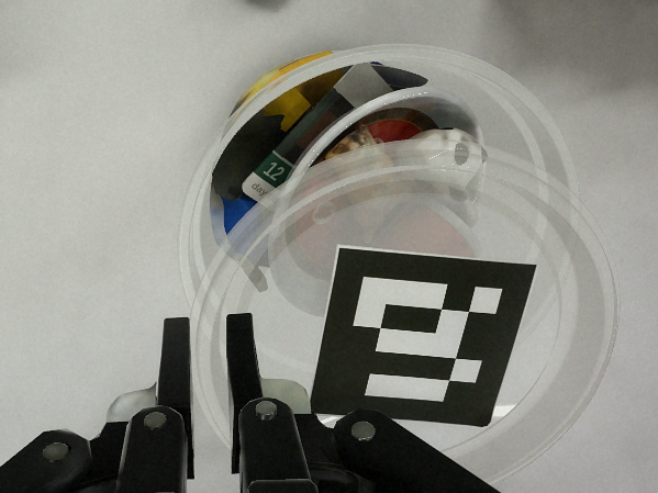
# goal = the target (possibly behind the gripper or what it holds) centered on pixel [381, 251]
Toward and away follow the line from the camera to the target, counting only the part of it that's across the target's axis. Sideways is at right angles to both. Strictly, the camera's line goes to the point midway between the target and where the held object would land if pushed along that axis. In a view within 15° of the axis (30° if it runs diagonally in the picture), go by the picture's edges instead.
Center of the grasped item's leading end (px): (398, 333)
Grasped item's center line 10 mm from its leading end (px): (407, 354)
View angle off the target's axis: 32°
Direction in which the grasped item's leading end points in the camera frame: [-0.04, -0.35, 0.93]
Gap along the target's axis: 7.1 mm
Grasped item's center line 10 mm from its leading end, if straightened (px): (408, 354)
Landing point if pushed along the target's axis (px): (391, 318)
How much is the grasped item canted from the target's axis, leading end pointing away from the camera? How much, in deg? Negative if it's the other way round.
+1
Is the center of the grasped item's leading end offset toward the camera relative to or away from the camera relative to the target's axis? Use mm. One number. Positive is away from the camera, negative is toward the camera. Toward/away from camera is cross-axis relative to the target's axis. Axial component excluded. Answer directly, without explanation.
+22.8
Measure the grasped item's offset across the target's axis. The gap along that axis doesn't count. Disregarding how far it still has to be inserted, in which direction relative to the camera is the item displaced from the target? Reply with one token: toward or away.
away
